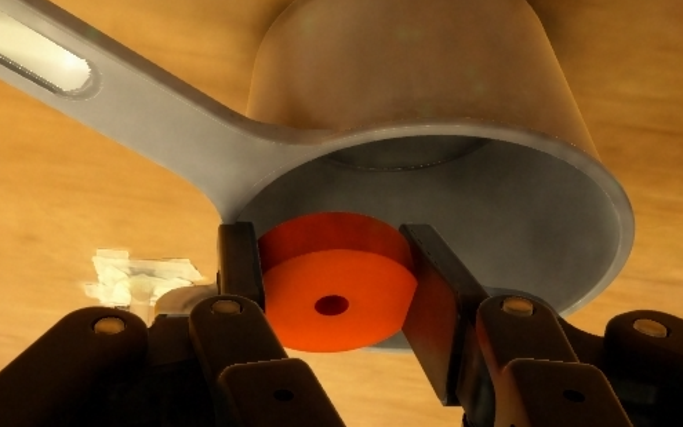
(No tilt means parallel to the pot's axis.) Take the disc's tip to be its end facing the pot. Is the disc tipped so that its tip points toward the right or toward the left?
Its tip points toward the left.
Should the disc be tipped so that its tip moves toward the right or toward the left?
Its tip should move toward the right.
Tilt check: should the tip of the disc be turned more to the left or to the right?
right
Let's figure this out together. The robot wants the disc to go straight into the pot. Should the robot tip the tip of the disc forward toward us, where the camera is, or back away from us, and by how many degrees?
Forward toward us, 4.5 degrees.
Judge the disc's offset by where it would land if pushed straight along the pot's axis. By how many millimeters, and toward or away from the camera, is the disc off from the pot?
4 mm toward the camera.
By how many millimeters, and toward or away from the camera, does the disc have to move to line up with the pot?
4 mm away from the camera.
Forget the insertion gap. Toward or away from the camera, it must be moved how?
Away from the camera
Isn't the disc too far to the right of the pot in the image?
No
